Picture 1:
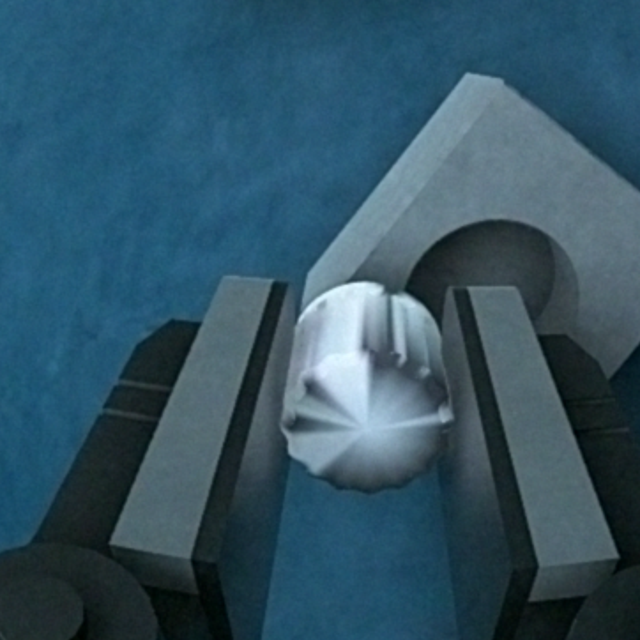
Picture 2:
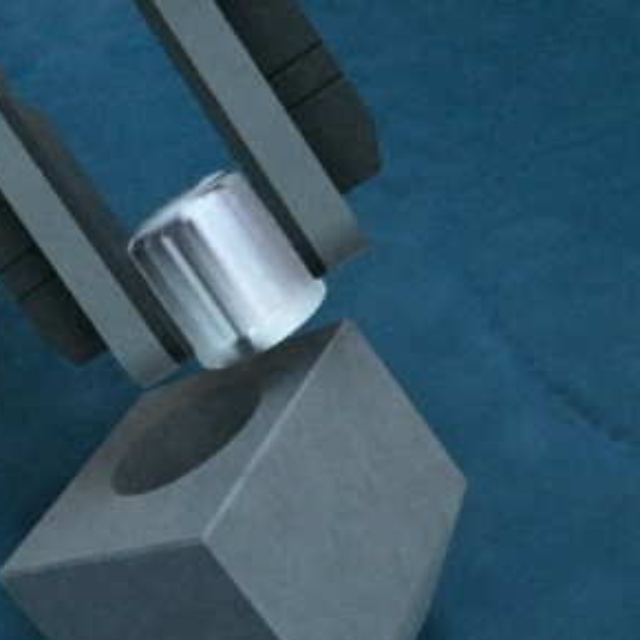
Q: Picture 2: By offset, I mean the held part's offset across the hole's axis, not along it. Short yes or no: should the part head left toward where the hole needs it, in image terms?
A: Yes

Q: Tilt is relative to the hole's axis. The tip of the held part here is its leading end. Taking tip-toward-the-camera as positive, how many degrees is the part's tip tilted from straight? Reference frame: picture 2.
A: -2.0 degrees
